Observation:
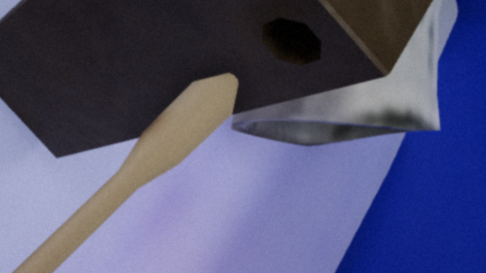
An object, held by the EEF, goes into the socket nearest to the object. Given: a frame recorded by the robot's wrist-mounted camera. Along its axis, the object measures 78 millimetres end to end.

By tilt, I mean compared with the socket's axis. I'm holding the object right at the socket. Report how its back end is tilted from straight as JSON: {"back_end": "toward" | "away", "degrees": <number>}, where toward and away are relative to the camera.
{"back_end": "away", "degrees": 6}
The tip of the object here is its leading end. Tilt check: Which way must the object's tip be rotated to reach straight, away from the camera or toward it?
The tip must be rotated 6° away from the camera.
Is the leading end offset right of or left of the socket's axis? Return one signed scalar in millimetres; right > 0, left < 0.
-2
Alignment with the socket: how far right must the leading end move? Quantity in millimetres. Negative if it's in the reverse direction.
2
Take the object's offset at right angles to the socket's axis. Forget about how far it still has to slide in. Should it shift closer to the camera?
Yes
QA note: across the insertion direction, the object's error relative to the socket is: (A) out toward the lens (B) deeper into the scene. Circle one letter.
B
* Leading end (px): [231, 78]
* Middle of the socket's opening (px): [290, 42]
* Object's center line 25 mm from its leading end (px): [57, 248]
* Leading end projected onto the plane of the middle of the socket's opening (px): [247, 58]
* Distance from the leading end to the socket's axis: 6 mm
